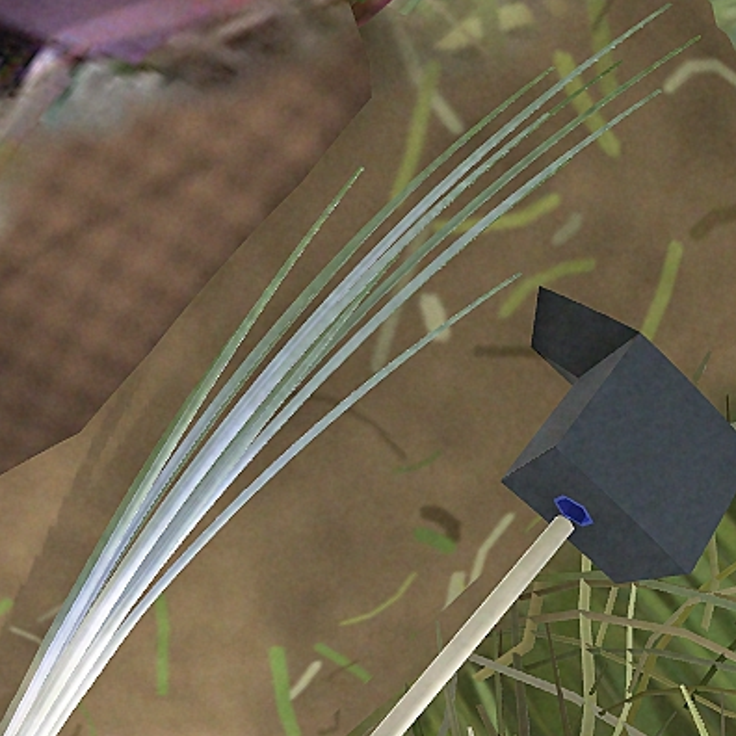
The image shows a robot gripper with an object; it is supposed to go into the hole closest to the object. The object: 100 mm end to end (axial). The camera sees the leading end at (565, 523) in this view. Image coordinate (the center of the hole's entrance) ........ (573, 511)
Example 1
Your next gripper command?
Tilt the object's rear end 5° to the right and 3° away from the viewer, pivoting on its leading end. Then guide it straight in.
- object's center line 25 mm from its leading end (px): (494, 607)
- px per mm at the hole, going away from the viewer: 2.0
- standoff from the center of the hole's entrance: 0.35 cm
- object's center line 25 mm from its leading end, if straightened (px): (501, 614)
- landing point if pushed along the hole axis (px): (573, 511)
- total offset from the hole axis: 0.01 cm
